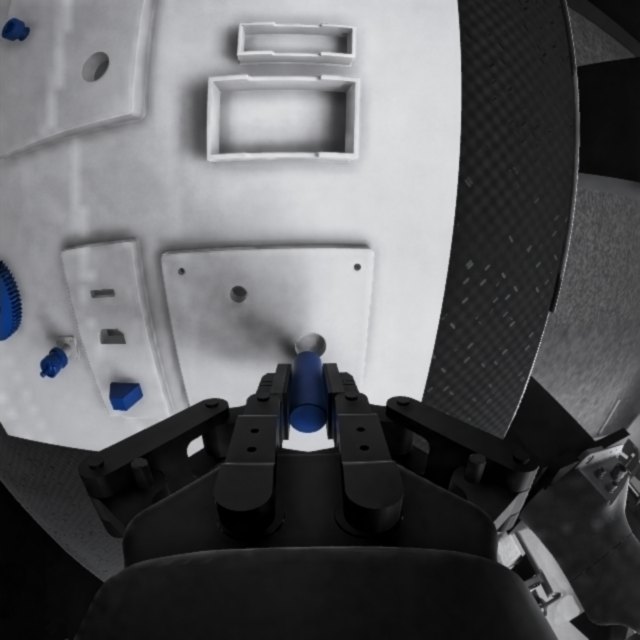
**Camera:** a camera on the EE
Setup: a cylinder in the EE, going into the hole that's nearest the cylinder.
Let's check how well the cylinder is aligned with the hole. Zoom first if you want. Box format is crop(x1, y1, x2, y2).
crop(200, 290, 350, 440)
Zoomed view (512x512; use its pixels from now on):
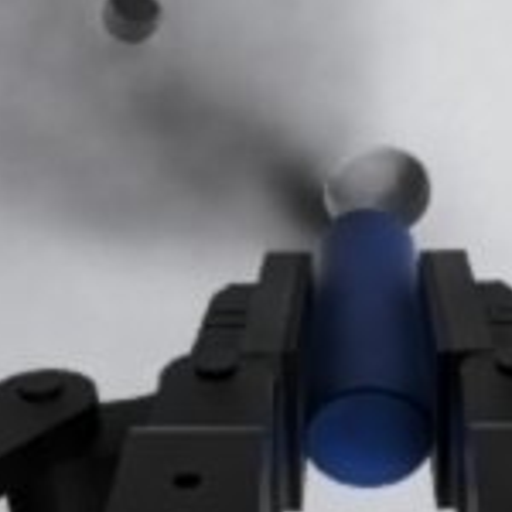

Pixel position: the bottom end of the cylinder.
(365, 252)

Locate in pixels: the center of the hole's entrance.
(377, 193)

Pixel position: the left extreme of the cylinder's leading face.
(316, 258)

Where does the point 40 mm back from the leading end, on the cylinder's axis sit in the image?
(367, 398)

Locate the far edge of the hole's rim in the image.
(385, 237)

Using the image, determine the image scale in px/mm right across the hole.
6.1

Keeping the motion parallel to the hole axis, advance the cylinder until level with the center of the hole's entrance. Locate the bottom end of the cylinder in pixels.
(362, 231)

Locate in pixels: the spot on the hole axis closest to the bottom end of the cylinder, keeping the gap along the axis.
(381, 213)

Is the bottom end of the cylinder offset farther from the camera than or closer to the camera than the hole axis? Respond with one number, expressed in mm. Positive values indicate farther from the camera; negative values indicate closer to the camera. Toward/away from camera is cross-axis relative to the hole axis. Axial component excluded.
+6.7

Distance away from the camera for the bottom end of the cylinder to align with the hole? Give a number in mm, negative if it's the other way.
-6.7

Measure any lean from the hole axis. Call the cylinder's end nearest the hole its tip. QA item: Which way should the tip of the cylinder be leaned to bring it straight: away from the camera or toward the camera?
The tip should be leaned 5° toward the camera.

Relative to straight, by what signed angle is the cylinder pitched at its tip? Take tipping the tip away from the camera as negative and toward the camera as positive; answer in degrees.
-5°

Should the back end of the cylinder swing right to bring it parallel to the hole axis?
yes
